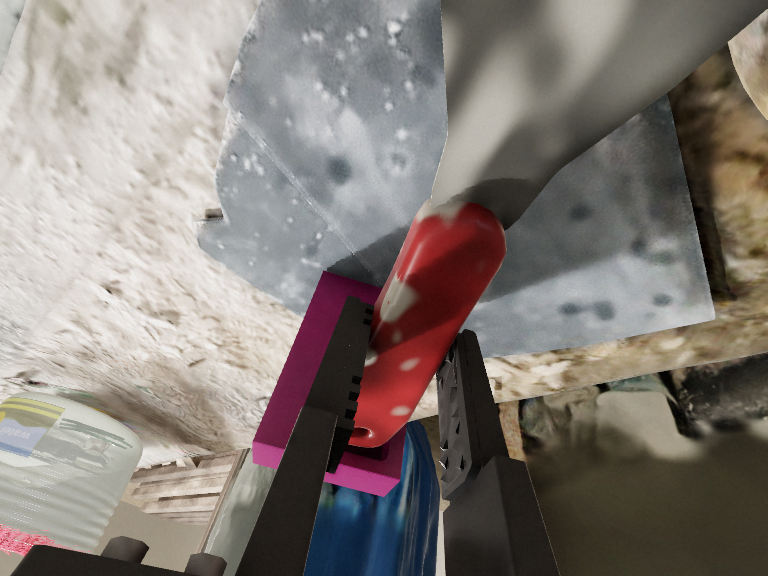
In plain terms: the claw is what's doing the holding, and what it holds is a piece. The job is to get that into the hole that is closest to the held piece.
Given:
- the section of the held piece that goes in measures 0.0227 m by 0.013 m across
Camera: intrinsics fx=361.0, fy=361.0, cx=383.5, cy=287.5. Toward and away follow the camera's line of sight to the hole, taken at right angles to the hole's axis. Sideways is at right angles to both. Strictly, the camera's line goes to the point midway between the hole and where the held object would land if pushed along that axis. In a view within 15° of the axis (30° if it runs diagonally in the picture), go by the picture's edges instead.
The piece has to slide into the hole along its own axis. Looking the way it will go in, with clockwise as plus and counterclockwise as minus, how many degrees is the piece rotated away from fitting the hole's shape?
-3°

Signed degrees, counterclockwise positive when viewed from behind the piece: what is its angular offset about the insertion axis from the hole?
+3

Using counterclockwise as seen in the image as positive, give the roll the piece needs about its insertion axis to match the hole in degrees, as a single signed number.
-3

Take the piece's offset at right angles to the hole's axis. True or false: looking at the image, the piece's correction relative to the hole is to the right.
True

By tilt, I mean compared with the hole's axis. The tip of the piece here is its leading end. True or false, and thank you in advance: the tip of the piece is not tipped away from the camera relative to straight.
True
